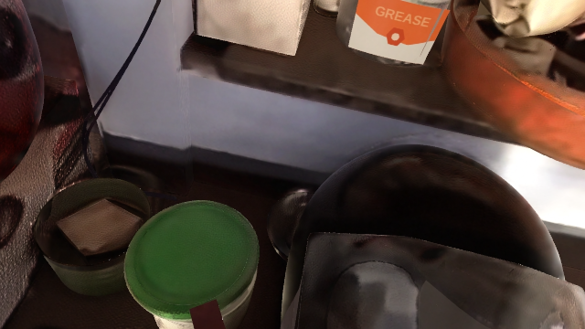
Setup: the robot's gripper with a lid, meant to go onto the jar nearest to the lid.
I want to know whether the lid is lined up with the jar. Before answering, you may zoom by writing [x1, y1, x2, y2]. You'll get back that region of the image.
[90, 109, 310, 329]
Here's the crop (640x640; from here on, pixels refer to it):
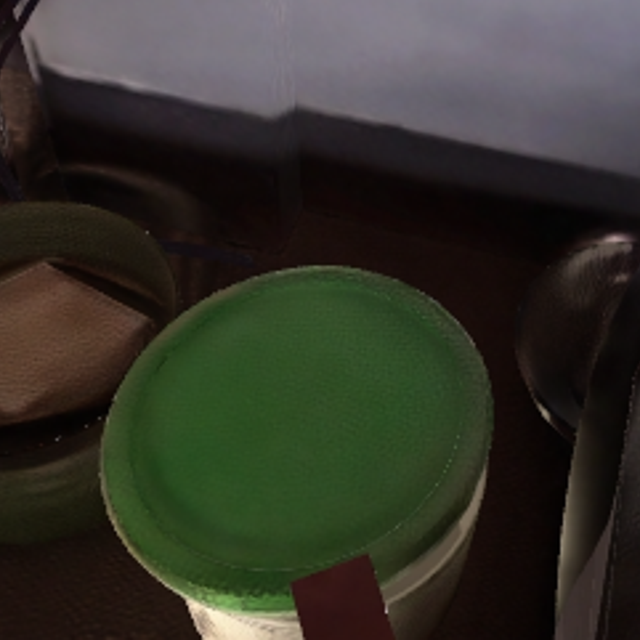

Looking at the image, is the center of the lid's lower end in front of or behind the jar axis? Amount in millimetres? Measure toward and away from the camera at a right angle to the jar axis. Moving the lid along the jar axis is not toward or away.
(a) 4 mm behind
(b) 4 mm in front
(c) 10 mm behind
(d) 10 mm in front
b

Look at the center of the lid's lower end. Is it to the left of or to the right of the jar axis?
Left

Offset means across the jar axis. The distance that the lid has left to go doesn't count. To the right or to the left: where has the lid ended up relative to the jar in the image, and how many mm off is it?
To the left, 6 mm

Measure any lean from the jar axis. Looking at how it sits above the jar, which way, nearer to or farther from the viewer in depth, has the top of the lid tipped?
Away from the viewer

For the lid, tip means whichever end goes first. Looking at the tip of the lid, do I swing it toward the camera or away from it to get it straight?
Away

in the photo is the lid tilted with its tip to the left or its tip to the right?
right

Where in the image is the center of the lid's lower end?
(305, 433)

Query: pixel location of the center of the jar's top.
(325, 459)

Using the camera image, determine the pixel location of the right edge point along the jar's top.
(486, 441)

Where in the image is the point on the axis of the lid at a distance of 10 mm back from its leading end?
(301, 416)

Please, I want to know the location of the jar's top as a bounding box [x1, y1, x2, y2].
[152, 323, 487, 624]

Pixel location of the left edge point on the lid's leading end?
(110, 463)

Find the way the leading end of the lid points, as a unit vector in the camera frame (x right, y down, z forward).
[-0.05, 0.69, 0.72]

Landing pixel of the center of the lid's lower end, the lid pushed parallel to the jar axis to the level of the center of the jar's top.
(308, 472)
